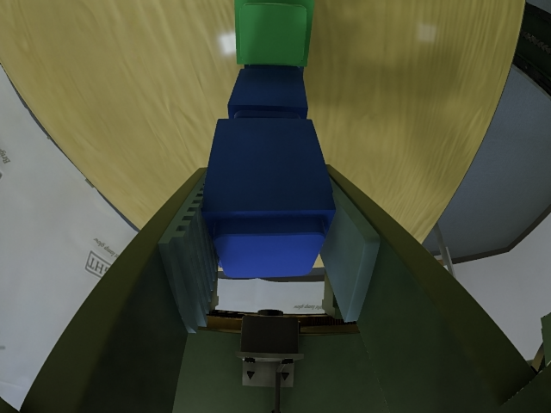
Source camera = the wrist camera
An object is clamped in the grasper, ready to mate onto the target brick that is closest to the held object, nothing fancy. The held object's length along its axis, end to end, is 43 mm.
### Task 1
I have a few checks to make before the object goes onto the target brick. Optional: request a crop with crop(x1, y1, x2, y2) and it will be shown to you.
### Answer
crop(100, 60, 370, 330)
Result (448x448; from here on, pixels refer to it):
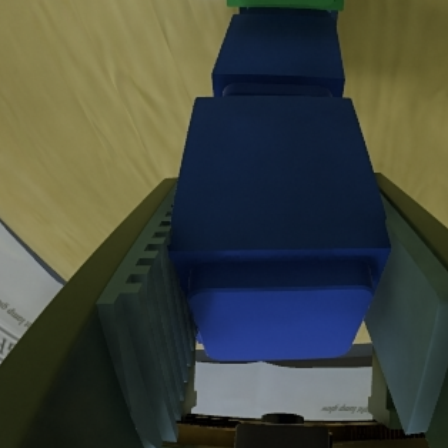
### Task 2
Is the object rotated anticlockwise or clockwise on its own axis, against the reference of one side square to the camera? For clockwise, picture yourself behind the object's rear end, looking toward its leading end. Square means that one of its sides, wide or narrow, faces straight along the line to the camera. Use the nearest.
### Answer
Clockwise
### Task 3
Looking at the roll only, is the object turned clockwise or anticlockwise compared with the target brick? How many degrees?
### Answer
Clockwise, 1°
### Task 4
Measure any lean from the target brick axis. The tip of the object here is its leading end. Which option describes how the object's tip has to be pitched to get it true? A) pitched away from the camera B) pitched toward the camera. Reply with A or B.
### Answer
B
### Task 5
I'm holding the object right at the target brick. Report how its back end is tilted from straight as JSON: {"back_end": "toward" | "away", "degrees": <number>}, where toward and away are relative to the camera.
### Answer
{"back_end": "toward", "degrees": 2}
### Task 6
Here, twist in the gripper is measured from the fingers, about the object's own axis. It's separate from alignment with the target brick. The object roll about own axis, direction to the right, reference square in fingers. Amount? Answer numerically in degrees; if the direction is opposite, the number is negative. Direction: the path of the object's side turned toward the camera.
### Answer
1
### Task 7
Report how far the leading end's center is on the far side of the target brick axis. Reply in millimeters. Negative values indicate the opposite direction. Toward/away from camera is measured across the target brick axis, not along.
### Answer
-3.9
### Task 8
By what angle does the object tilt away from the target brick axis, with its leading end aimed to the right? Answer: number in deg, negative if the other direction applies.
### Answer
-4
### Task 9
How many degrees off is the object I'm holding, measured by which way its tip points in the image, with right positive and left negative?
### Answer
-4°
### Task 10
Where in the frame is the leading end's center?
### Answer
(272, 154)
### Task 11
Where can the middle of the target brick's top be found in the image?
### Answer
(275, 138)
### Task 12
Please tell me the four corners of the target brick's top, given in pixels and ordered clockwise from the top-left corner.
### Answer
(218, 92), (335, 97), (323, 178), (226, 174)
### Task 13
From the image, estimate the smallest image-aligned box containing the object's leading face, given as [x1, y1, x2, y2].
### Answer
[194, 96, 351, 203]
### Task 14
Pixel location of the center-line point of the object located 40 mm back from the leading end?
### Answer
(279, 313)
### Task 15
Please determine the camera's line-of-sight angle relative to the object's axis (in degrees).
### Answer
40°
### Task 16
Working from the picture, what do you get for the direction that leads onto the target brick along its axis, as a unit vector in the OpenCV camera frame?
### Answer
[0.02, -0.81, 0.58]
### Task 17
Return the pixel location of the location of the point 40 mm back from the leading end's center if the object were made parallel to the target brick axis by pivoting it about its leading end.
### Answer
(260, 317)
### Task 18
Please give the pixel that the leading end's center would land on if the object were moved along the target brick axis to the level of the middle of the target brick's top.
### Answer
(274, 126)
